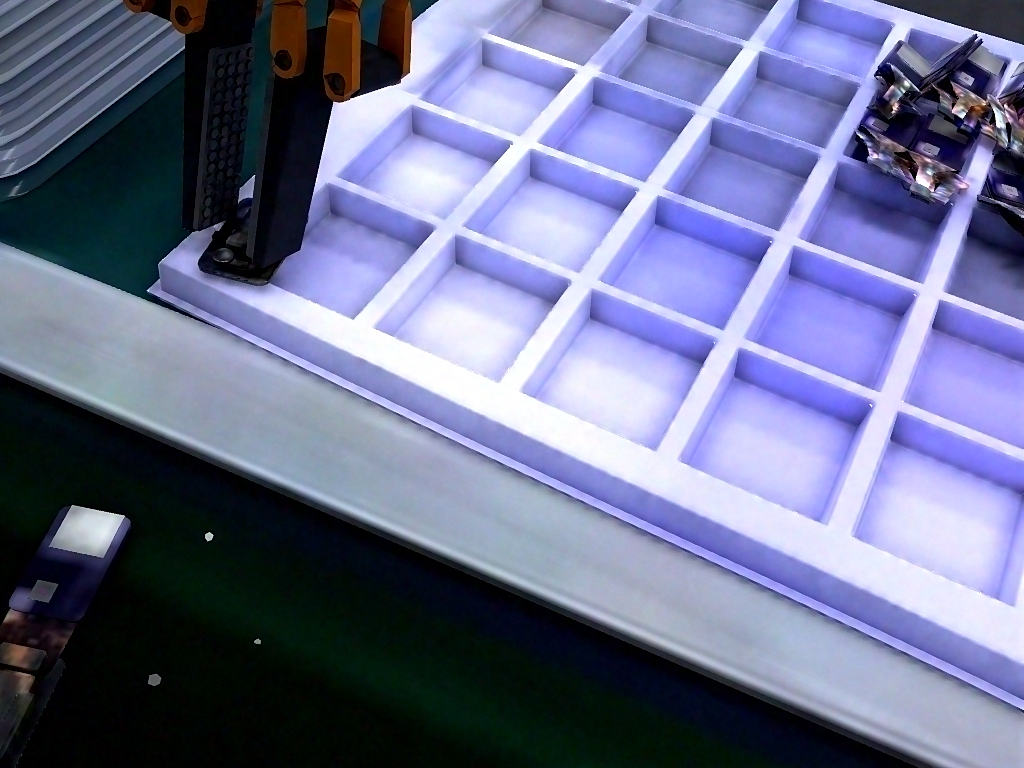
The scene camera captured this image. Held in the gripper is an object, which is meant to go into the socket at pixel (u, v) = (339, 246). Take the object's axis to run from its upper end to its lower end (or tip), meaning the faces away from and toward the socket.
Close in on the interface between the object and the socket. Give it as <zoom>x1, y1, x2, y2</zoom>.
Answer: <zoom>0, 0, 550, 550</zoom>
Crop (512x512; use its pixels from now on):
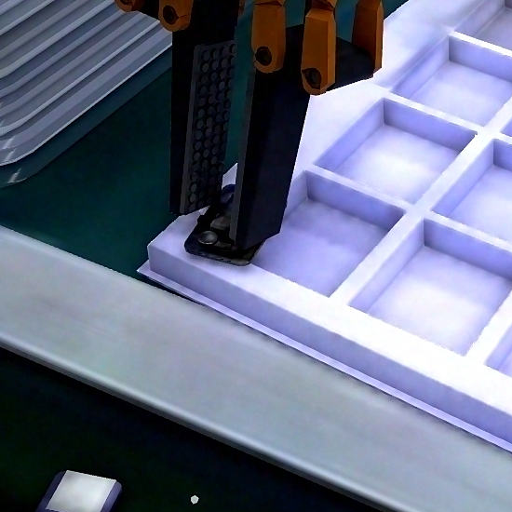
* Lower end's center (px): (237, 224)
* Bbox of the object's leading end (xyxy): [180, 184, 290, 268]
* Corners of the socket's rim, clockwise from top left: (219, 249), (304, 169), (407, 210), (329, 297)
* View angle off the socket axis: 49°
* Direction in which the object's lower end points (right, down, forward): [-0.07, 0.65, 0.76]
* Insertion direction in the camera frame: [-0.07, 0.67, 0.74]
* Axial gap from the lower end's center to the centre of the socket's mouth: 2.1 mm
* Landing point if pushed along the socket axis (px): (237, 229)
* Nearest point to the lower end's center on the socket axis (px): (316, 225)

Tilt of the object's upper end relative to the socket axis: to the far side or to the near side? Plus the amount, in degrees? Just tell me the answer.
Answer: Near side, 1°

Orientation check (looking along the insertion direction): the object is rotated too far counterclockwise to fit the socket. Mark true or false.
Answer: True

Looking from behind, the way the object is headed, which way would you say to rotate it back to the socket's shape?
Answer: Clockwise.

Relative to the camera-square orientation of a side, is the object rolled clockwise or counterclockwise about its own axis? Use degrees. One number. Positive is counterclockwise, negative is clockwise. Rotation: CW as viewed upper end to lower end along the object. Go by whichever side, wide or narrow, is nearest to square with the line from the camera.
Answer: -30
